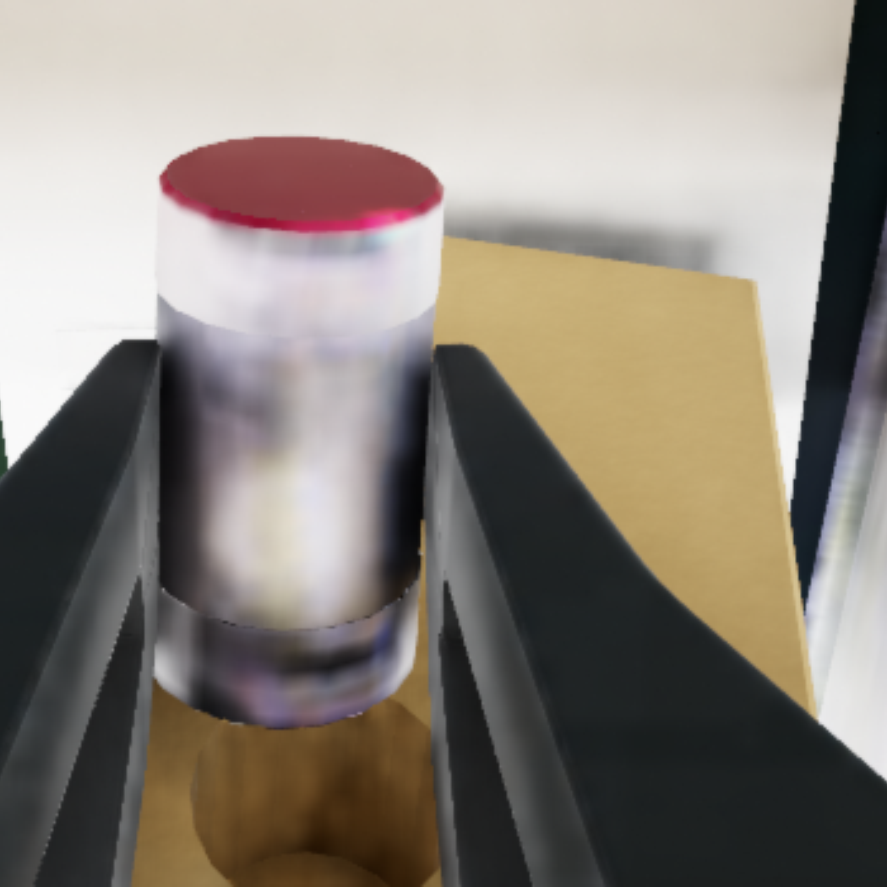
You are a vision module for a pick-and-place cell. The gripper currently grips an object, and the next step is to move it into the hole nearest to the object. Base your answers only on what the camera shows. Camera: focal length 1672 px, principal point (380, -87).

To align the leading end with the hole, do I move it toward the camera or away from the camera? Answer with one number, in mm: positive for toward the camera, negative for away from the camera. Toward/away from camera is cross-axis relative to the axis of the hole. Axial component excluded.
0
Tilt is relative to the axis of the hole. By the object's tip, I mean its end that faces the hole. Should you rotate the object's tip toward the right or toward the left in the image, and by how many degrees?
Toward the left, 2°
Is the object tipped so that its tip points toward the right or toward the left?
Its tip points toward the right.
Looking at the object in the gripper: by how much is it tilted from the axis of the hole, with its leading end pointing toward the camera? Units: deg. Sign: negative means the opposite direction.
16
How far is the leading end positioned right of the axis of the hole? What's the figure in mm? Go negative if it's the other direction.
-4
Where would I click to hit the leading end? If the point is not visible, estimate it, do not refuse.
(279, 646)
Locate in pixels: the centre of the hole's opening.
(324, 792)
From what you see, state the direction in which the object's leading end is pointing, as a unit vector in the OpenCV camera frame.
[-0.05, 0.99, 0.16]
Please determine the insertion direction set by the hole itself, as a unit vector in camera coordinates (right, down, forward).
[-0.08, 0.90, 0.43]
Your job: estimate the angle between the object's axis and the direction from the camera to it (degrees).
57°
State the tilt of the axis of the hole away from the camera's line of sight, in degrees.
37°
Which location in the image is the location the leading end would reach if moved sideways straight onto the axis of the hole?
(339, 652)
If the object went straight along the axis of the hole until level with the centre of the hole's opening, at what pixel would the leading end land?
(268, 787)
